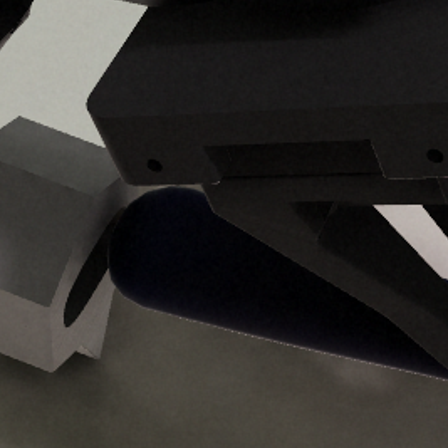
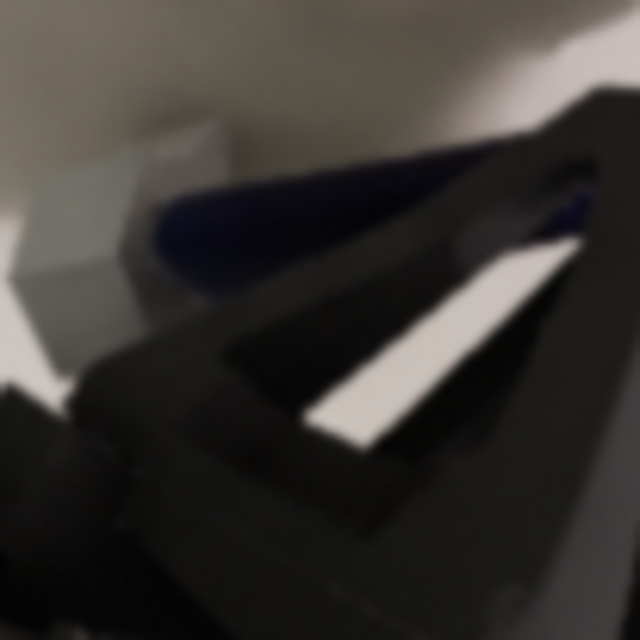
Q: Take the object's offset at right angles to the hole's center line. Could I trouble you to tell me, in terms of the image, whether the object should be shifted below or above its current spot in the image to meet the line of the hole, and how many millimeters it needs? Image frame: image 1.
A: Below, 7.3 mm
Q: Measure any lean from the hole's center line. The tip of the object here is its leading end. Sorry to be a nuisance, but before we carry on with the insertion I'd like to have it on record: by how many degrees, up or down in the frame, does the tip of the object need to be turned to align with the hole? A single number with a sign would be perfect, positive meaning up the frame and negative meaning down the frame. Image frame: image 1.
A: +4°
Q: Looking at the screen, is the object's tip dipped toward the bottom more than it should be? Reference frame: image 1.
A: Yes
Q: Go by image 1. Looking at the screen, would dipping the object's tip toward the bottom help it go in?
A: No
